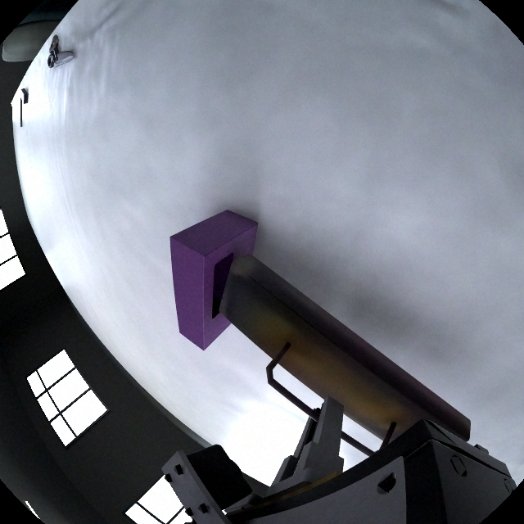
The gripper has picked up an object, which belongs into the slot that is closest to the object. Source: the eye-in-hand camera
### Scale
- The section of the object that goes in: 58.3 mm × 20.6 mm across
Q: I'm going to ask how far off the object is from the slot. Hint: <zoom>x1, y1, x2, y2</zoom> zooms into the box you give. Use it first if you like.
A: <zoom>200, 150, 510, 460</zoom>
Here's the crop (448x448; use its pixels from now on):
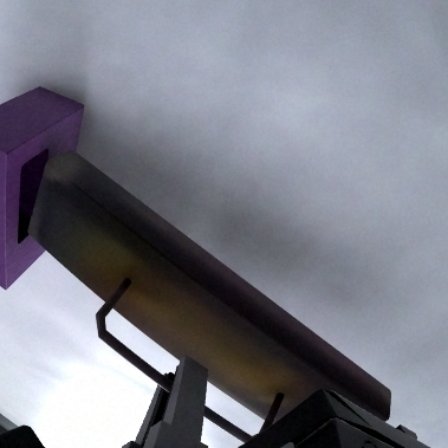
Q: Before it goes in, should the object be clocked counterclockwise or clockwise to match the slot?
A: counterclockwise
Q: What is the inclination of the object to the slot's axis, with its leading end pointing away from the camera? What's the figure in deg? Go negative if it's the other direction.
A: 0
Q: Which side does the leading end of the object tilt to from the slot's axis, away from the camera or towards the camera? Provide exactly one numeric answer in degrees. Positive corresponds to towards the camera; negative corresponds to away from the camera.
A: 0
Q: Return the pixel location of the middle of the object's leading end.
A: [46, 192]
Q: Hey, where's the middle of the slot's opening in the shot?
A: [32, 199]
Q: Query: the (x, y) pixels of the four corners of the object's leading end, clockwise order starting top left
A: [45, 159], [71, 147], [47, 218], [25, 232]
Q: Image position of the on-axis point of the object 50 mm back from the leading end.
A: [115, 250]
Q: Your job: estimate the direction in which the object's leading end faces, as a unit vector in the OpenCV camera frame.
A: [-0.75, -0.56, 0.35]
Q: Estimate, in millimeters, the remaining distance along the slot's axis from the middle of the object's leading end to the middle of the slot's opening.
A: 5 mm
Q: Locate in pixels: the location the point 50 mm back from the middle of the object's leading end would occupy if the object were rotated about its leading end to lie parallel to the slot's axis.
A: [124, 236]
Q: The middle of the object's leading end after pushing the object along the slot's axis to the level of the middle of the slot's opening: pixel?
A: [39, 188]
